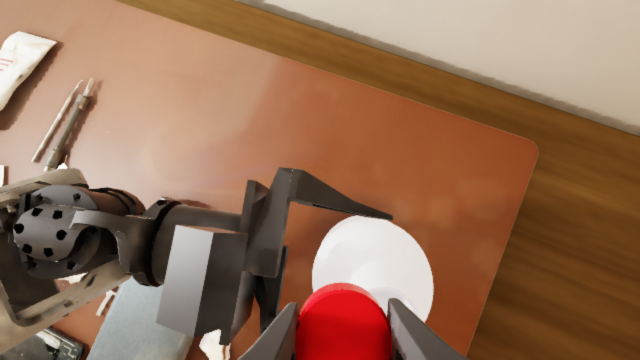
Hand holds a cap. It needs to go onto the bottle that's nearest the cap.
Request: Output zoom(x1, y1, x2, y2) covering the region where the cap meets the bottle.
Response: zoom(240, 100, 500, 360)
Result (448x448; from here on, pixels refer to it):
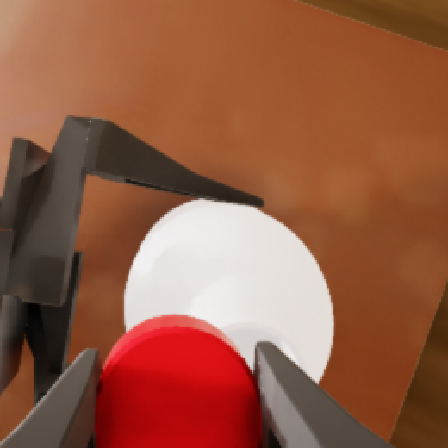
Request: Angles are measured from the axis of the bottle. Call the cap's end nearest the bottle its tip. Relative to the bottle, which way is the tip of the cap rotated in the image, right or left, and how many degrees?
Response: Left, 4 degrees
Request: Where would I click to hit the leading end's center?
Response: (175, 393)
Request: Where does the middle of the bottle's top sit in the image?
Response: (249, 382)
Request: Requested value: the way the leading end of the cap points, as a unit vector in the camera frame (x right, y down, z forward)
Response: [0.03, 0.17, 0.98]
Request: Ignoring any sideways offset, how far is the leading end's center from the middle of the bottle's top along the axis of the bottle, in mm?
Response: 6 mm
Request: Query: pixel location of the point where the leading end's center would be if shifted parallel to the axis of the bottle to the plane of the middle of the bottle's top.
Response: (176, 384)
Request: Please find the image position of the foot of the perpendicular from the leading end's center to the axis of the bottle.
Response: (252, 390)
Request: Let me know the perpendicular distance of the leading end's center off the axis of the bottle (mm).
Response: 15 mm
